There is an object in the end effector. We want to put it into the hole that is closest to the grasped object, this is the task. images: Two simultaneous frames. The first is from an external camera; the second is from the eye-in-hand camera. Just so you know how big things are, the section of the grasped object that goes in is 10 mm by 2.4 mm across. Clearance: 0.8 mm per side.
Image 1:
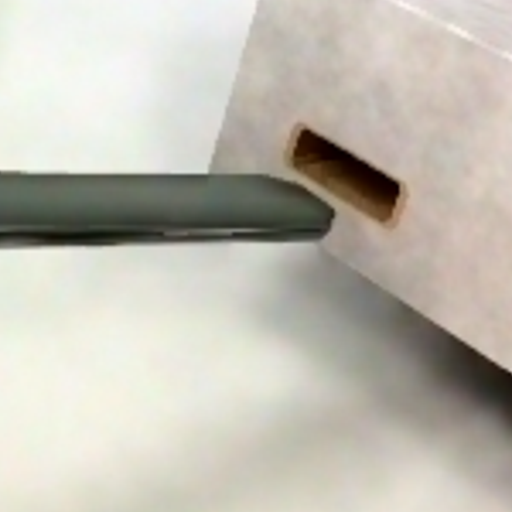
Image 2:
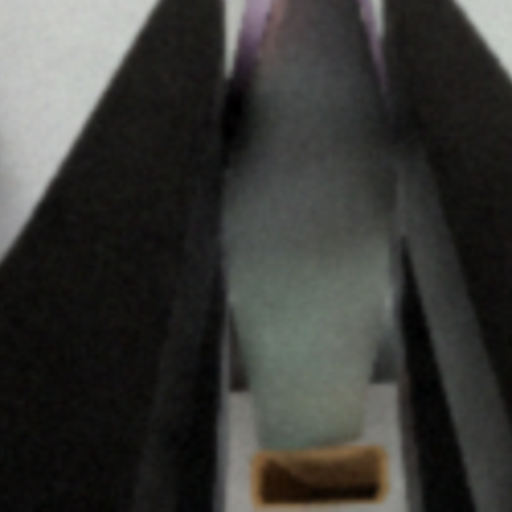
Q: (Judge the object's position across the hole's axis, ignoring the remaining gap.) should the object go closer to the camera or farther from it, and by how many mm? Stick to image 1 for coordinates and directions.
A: closer to the camera, 2 mm
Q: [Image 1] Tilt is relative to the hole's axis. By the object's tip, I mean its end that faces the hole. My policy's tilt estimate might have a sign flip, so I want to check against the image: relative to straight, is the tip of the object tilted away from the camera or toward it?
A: The tip is tilted toward the camera.
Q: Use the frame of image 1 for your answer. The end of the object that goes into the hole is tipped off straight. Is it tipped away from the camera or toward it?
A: toward
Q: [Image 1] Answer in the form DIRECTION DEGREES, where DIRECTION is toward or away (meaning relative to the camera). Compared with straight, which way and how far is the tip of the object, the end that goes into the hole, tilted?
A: toward 12
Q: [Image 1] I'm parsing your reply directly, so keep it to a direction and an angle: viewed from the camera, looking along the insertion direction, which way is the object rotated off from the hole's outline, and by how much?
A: counterclockwise 4°
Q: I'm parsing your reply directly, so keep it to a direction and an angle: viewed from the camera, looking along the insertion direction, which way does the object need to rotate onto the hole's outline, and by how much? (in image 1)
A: clockwise 4°
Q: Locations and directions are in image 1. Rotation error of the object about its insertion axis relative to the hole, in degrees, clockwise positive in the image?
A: -4
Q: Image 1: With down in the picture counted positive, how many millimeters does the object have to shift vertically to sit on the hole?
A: -2 mm
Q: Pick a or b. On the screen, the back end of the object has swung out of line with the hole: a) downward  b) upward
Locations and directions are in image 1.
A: b
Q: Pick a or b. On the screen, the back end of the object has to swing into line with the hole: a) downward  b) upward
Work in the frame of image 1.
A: a
